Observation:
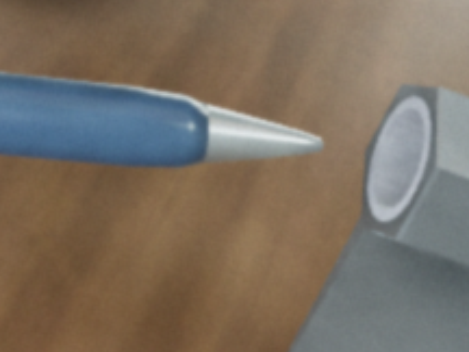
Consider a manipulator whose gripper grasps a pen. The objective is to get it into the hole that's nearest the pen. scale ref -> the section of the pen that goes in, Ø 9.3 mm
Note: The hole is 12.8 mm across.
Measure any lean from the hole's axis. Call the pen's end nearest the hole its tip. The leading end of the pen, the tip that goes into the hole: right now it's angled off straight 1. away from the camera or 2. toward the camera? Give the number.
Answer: 2

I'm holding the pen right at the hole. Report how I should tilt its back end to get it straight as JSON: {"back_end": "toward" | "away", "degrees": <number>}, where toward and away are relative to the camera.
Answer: {"back_end": "toward", "degrees": 5}

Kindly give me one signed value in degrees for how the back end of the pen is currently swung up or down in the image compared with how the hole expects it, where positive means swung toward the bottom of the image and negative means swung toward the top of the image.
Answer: +14°

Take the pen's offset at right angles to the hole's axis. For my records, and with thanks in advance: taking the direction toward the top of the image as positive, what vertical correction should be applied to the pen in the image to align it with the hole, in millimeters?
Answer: +1.6 mm

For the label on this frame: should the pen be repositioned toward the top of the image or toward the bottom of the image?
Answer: Top

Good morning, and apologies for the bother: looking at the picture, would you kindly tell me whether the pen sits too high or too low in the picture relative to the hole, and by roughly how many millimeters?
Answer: Too low, by 1.6 mm
